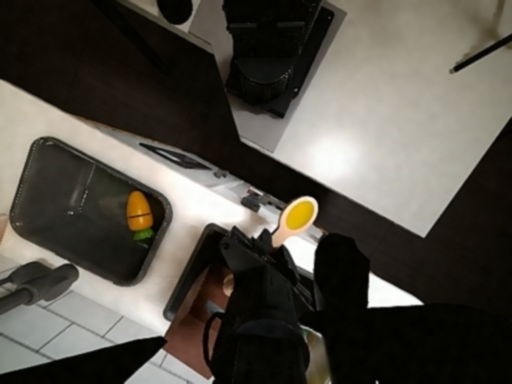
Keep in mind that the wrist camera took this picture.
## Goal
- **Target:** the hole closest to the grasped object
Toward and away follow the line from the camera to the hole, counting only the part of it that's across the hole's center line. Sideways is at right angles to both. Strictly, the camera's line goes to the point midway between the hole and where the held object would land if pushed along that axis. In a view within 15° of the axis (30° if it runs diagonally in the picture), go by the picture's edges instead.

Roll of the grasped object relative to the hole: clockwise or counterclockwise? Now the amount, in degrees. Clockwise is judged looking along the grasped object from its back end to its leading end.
Counterclockwise, 1°
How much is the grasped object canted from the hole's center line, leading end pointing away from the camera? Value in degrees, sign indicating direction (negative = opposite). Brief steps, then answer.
If it were straight, the grasped object would be seen about 52° from end-on
It's seen about 58° from end-on
Its back end leans 58 - 52 = 6° away from the camera, so its leading end points toward the camera
=> -6
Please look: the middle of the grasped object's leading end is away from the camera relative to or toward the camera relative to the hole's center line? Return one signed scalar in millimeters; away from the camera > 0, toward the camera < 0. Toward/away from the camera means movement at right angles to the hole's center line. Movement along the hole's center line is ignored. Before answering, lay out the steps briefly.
Leading end at (226, 292), hole at (216, 311)
Gap along the axis ≈ 17.5 mm
Pushed straight in, it lands at (217, 302)
Its miss has a component of 6.2 px away from the camera
Scale that way ≈ 0.7 px/mm
Offset = 6.2 / 0.7 = 8.9 mm
=> 8.9
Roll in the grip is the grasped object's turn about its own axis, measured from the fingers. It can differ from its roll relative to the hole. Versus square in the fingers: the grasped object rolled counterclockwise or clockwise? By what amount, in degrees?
Counterclockwise, 5°
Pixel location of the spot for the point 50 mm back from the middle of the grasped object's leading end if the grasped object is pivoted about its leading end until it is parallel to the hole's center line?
(253, 262)
